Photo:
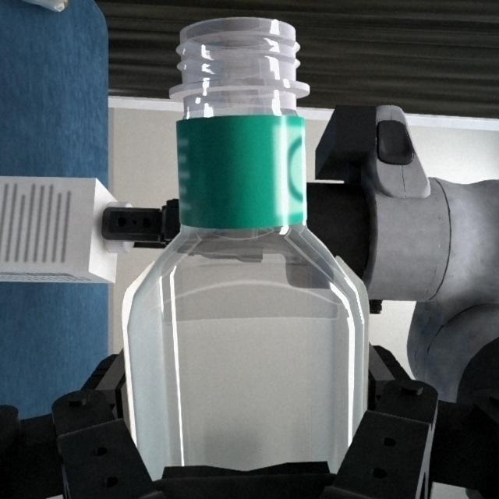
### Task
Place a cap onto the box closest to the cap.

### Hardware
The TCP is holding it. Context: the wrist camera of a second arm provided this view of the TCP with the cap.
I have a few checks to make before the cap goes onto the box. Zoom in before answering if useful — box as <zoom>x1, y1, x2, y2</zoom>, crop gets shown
<zoom>10, 120, 210, 320</zoom>
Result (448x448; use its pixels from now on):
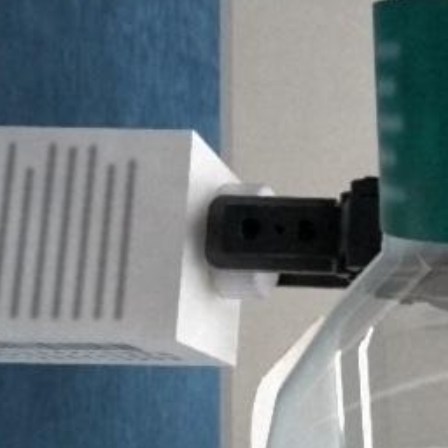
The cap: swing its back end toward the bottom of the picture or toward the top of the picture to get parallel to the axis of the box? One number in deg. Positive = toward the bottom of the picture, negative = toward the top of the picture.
0
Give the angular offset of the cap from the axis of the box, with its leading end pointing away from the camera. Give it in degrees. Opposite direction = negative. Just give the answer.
+1
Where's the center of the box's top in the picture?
[216, 257]
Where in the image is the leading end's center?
[224, 241]
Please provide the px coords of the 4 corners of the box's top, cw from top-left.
[193, 129], [248, 190], [235, 366], [175, 340]
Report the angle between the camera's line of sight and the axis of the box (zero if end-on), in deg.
73
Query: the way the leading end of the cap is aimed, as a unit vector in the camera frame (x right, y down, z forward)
[-1.00, -0.02, 0.00]
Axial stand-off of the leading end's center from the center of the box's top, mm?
3 mm
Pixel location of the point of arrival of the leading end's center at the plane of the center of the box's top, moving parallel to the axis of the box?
[216, 241]
